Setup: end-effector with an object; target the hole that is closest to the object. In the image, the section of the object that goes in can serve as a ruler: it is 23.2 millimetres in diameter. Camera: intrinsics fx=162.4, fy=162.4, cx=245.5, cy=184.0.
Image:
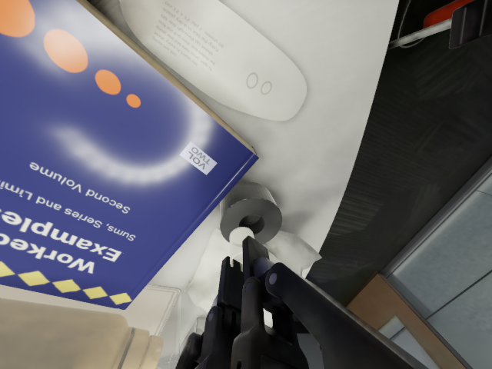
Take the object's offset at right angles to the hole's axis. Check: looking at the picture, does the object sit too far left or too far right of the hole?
Too far left
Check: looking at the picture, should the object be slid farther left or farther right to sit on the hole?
Farther right
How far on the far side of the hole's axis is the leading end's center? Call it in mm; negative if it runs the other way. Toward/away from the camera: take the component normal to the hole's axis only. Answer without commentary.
-4.9
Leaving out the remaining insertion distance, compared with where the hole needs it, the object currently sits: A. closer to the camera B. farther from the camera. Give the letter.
A
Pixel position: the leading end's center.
(241, 235)
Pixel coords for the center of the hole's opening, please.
(251, 225)
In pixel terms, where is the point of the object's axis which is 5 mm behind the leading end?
(241, 239)
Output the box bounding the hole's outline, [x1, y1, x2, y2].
[238, 214, 264, 235]
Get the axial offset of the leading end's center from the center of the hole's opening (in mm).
16.5
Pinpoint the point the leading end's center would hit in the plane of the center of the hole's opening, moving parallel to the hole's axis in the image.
(239, 224)
